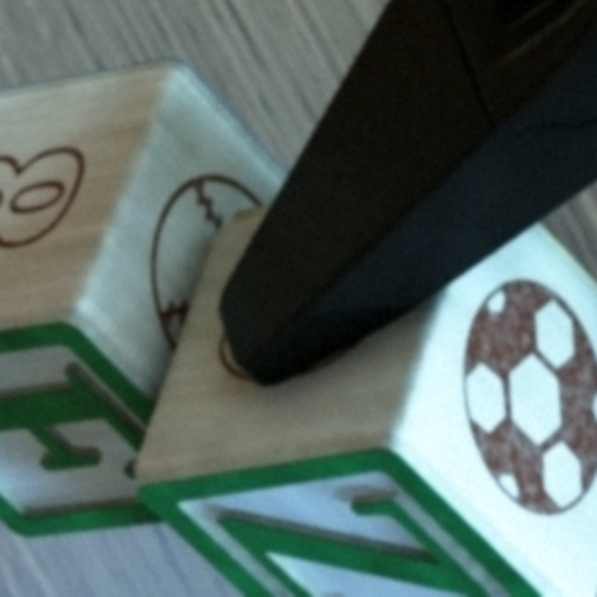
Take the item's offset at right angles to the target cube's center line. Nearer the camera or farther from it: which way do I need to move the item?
Nearer the camera.

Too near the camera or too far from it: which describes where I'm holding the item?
Too far from it.

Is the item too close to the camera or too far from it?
Too far

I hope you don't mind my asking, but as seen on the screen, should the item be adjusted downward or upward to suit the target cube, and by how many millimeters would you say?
Upward, 15 mm
